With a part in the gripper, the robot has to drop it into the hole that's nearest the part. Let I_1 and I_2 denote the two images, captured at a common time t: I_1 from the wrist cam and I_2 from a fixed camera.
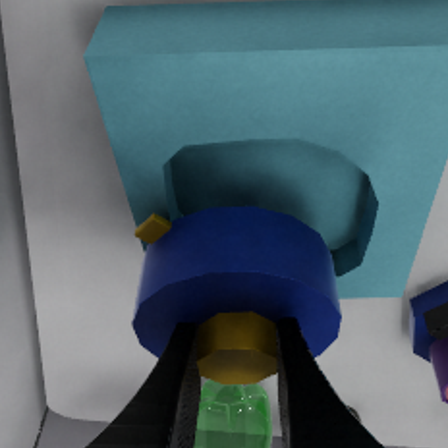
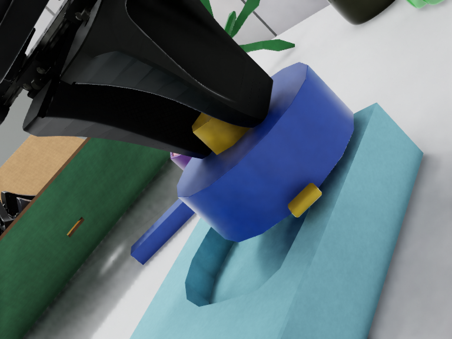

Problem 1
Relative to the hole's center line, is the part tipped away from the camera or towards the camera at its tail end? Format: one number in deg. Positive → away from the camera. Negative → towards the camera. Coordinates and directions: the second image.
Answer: 1.2
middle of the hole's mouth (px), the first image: [273, 220]
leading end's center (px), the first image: [237, 269]
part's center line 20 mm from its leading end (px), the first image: [237, 315]
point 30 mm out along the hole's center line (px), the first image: [276, 292]
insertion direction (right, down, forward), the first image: [-0.01, -0.73, 0.69]
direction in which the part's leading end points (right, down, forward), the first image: [-0.02, -0.74, 0.67]
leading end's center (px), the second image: [284, 172]
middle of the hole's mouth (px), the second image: [248, 229]
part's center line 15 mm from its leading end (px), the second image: [259, 147]
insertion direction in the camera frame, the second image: [0.70, 0.65, 0.28]
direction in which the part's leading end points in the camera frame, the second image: [0.71, 0.66, 0.26]
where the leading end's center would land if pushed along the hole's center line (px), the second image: [290, 178]
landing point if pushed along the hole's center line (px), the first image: [238, 262]
